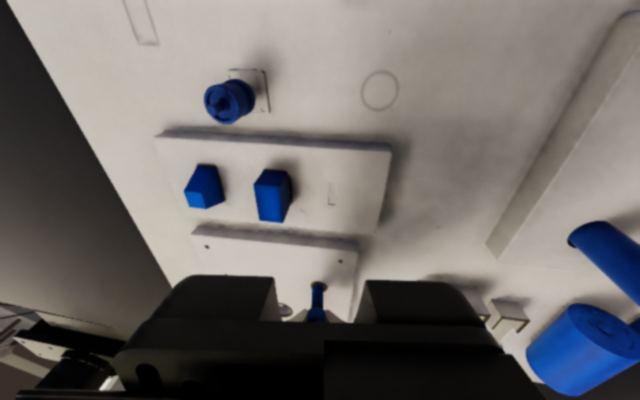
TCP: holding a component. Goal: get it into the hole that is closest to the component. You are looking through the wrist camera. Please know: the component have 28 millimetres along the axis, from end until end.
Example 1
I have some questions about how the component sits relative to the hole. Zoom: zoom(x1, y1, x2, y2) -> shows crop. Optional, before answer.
zoom(270, 250, 370, 350)
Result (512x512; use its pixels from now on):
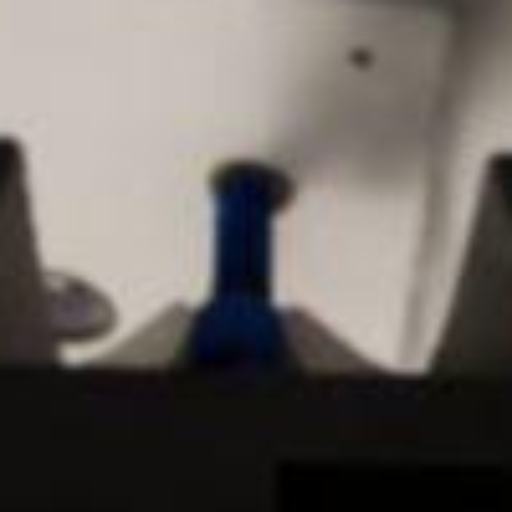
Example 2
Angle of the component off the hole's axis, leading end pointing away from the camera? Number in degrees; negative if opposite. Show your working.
Leading end at (244, 197)
20 mm back along its center line: (238, 324)
If it were straight, that would be at (222, 338)
The difference has a component of 14.1 px towards the camera
At about 4.33 px/mm, that's 14.1 / 4.33 = 3.3 mm
Its tail end leans asin(3.3 / 20) = 9° that way, so its leading end points away from the camera
Answer: 9
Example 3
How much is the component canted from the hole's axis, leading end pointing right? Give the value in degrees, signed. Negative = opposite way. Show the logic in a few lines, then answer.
Leading end at (244, 197)
20 mm back along its center line: (238, 324)
If it were straight, that would be at (222, 338)
The difference has a component of 14.4 px right
At about 8.11 px/mm, that's 14.4 / 8.11 = 1.8 mm
Its tail end leans asin(1.8 / 20) = 5° that way, so its leading end points left
Answer: -5
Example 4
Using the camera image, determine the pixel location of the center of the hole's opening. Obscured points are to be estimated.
(251, 189)
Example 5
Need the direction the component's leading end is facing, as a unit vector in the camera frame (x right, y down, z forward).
[0.03, -0.43, 0.90]
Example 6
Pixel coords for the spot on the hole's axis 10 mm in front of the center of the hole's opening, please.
(241, 255)
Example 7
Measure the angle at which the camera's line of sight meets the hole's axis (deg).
56 deg
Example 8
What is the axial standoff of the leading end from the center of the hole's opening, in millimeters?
1.6 mm
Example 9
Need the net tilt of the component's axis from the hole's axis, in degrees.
11 deg
